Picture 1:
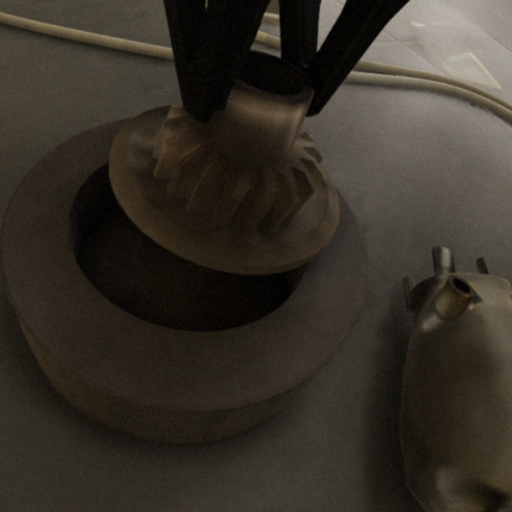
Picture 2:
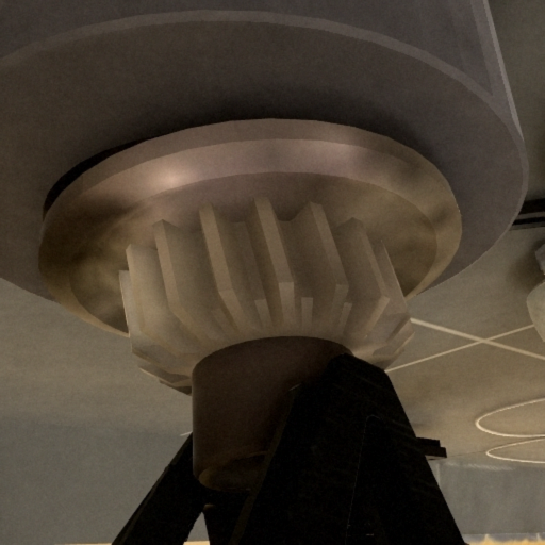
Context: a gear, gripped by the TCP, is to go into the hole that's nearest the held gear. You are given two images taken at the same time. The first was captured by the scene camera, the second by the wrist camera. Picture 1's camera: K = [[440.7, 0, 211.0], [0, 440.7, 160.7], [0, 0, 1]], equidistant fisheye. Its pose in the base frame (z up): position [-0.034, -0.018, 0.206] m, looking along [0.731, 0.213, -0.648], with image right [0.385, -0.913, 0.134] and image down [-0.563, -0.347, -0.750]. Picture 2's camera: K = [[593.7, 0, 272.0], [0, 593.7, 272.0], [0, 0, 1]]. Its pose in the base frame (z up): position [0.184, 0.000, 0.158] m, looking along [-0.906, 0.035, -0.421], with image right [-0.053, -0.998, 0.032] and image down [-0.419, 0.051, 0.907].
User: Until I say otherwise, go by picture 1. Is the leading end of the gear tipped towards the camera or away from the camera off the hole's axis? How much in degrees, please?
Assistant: 2 deg towards

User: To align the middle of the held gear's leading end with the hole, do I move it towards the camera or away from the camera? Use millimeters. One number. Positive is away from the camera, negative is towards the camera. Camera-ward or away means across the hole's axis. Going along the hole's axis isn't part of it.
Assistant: -12.3

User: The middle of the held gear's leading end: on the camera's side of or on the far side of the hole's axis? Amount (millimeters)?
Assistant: 12.3 mm to the far side

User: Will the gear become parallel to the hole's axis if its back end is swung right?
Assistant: no

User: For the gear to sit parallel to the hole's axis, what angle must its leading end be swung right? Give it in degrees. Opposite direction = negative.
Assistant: 6
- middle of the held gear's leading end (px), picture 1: [224, 183]
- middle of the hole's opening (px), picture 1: [189, 223]
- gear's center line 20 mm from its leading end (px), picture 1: [240, 138]
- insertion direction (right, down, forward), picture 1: [-0.13, 0.75, 0.65]
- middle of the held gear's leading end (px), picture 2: [253, 247]
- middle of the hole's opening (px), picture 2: [233, 239]
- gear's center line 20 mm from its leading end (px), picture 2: [263, 337]
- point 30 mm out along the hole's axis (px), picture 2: [234, 363]
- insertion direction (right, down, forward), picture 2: [-0.03, -0.91, 0.42]
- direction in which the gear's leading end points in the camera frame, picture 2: [-0.11, -0.87, 0.48]
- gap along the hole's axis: 9.9 mm
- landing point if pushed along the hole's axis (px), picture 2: [252, 206]
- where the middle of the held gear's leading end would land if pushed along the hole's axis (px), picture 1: [220, 202]

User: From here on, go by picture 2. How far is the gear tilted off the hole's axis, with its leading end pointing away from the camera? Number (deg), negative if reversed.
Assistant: 4

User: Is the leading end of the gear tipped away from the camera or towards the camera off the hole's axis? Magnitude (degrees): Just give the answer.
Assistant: 4 deg away
